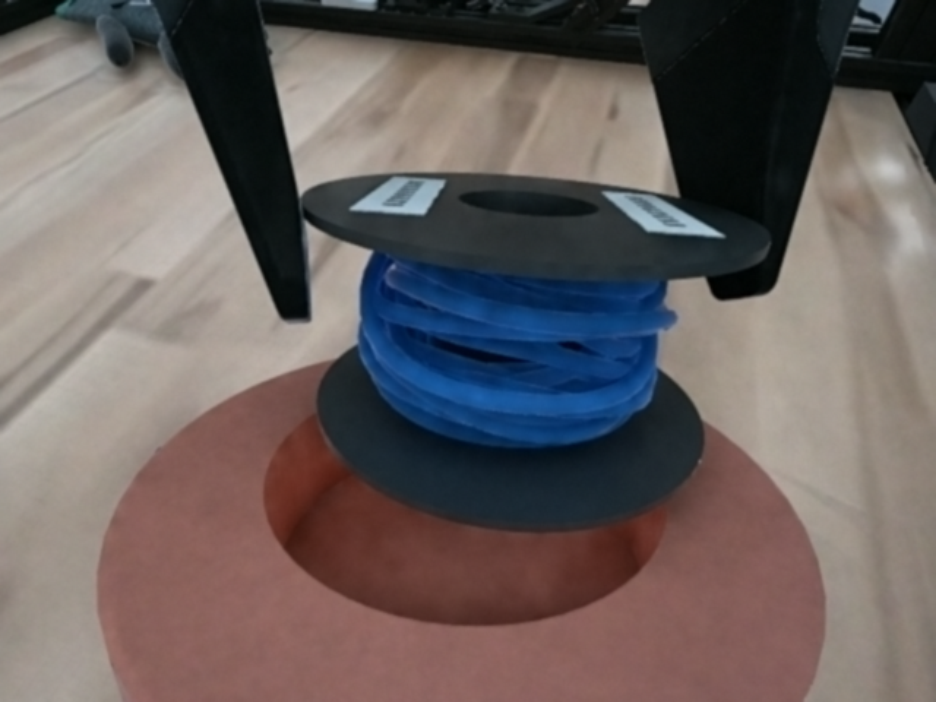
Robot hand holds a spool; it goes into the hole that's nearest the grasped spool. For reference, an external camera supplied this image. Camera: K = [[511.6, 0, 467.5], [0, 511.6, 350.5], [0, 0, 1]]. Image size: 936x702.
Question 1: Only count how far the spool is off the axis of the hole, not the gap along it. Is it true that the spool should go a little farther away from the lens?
No
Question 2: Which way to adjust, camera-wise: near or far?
Near.
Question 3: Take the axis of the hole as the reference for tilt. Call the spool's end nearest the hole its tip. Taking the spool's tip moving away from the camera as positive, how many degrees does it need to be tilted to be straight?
-3.4°
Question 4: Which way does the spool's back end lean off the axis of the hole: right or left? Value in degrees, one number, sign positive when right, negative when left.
1.0
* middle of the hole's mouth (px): (466, 459)
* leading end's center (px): (507, 394)
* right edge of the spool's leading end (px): (692, 411)
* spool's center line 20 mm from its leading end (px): (517, 297)
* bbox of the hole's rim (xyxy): [263, 377, 666, 625]
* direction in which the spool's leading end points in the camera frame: [-0.06, 0.90, 0.44]
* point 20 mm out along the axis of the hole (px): (472, 363)
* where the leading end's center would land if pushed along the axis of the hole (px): (502, 442)
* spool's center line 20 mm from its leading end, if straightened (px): (515, 295)
